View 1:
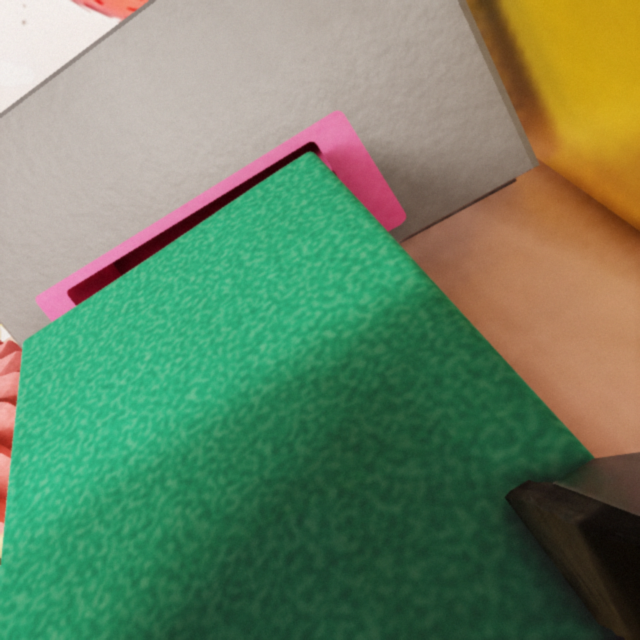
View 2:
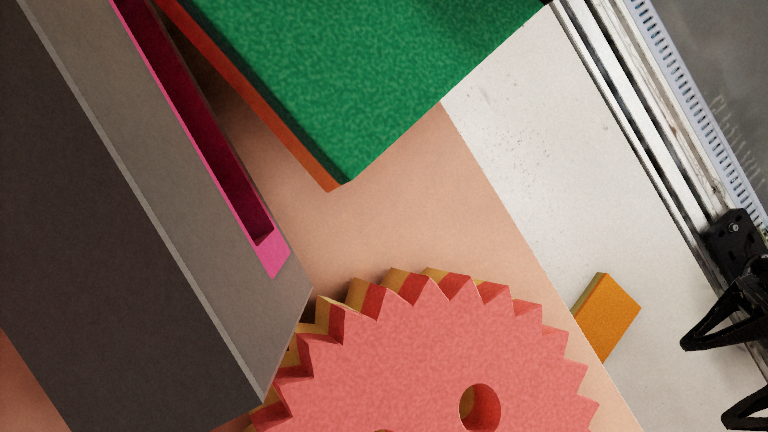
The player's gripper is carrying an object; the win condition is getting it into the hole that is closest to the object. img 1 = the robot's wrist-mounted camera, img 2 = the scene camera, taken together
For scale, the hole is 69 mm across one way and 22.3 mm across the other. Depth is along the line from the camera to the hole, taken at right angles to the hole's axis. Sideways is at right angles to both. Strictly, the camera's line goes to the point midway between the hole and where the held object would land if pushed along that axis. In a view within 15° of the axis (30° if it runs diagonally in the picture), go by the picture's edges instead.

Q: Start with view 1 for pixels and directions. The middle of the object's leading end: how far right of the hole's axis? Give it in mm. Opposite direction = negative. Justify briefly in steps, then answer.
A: Leading end at (198, 278), hole at (211, 261)
Gap along the axis ≈ 13.3 mm
Pushed straight in, it lands at (214, 260)
Its miss has a component of 3.2 px right
Scale that way ≈ 4.39 px/mm
Offset = 3.2 / 4.39 = 0.7 mm
=> +0.7
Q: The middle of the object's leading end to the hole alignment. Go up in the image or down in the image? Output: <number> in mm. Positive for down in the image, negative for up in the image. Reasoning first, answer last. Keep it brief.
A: Leading end at (198, 278), hole at (211, 261)
Gap along the axis ≈ 13.3 mm
Pushed straight in, it lands at (214, 260)
Its miss has a component of 1.4 px up in the image
Scale that way ≈ 4.32 px/mm
Offset = 1.4 / 4.32 = 0.3 mm
=> +0.3
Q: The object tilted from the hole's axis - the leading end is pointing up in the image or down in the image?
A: Up
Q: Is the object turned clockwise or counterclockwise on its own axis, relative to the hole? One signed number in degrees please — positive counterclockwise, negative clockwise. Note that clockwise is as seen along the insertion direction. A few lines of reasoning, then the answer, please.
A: Across its leading end, its midline runs from (62, 368) to (338, 184)
Matched to the hole, that would run from (64, 369) to (337, 182)
So it's rolled about 1° clockwise
=> -1
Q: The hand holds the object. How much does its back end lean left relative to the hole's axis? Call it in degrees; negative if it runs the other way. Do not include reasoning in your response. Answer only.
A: -23
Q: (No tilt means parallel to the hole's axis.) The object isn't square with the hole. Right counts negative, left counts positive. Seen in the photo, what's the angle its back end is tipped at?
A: -23°
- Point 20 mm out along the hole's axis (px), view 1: (185, 290)
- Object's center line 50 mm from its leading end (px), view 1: (260, 471)
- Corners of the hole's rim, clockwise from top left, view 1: (65, 291), (316, 134), (369, 228), (123, 366)
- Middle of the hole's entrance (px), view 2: (194, 112)
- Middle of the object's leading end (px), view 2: (240, 82)
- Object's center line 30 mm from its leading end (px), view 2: (331, 14)
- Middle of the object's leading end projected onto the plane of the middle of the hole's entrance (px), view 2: (192, 109)
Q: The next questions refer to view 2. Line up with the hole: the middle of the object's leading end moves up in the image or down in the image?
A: Down
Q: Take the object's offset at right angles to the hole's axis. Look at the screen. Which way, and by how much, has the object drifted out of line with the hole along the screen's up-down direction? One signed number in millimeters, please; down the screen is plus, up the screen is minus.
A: -0.8 mm
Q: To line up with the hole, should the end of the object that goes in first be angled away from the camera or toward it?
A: away
